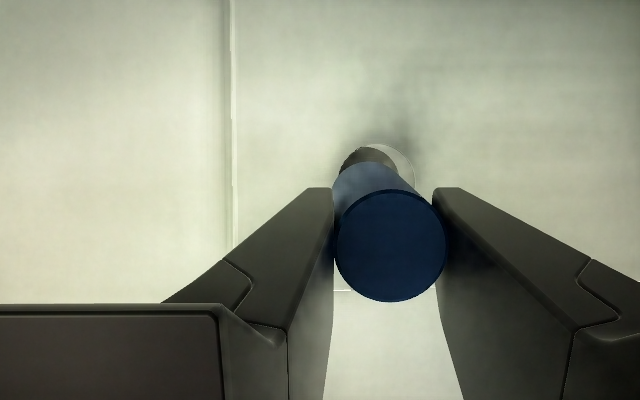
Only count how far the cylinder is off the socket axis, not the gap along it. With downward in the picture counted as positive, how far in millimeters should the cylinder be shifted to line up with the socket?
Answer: -3.5 mm
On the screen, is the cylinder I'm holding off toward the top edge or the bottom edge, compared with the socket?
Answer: bottom
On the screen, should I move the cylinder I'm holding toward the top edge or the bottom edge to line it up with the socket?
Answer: top
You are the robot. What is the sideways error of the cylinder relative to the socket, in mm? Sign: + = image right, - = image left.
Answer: -3.0 mm
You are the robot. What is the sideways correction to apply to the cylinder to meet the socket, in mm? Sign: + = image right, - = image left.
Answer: +3.0 mm
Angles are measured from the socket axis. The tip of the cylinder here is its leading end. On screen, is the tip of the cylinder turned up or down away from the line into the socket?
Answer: up
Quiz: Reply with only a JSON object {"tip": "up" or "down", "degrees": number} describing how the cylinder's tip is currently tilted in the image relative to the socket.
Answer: {"tip": "up", "degrees": 6}
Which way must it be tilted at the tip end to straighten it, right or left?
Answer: left
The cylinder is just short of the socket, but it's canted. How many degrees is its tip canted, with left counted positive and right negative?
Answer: -7°
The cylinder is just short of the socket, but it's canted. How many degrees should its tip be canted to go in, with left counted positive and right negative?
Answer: +7°
